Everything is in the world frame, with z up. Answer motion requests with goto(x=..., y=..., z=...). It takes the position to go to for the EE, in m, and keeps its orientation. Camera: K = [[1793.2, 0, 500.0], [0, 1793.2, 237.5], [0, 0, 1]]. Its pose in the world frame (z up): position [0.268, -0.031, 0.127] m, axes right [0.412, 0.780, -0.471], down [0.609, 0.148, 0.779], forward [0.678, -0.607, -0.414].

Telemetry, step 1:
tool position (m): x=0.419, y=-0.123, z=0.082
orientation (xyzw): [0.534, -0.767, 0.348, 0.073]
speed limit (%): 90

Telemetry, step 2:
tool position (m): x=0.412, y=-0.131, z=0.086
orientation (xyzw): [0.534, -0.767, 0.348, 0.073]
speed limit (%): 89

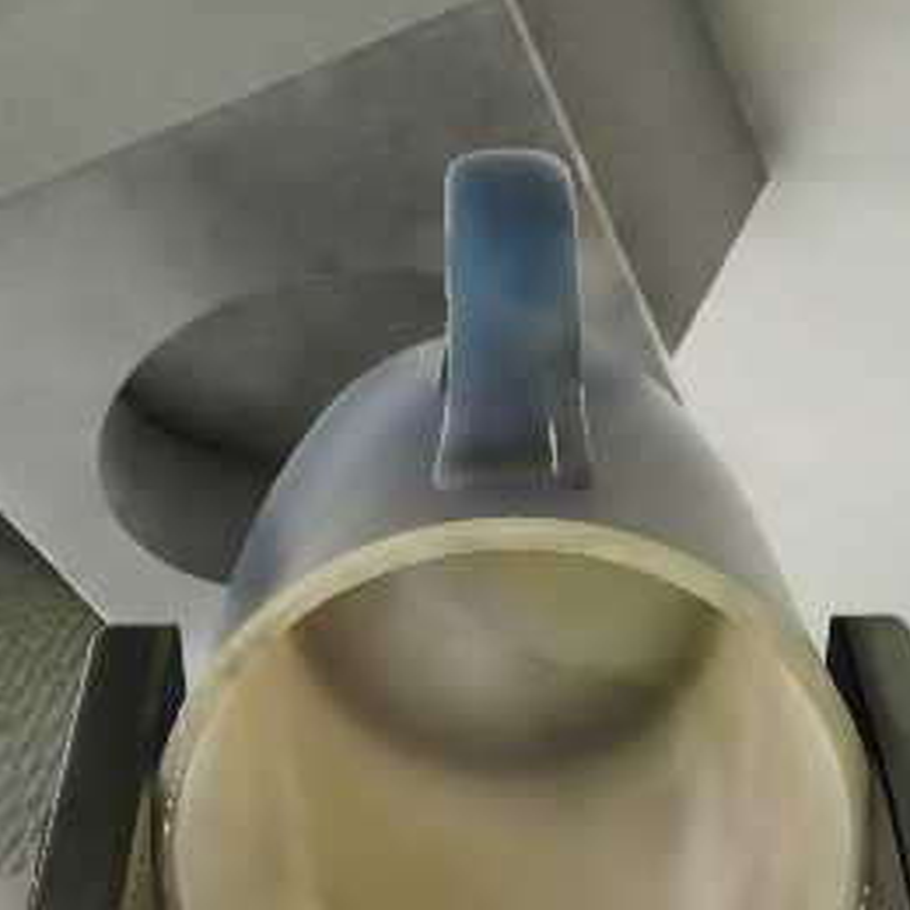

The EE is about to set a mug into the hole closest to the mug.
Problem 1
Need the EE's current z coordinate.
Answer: 0.086 m
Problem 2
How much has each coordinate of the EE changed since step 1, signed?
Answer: x=-0.007, y=-0.008, z=0.004
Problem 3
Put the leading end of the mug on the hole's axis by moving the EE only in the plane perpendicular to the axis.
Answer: goto(x=0.405, y=-0.142, z=0.097)
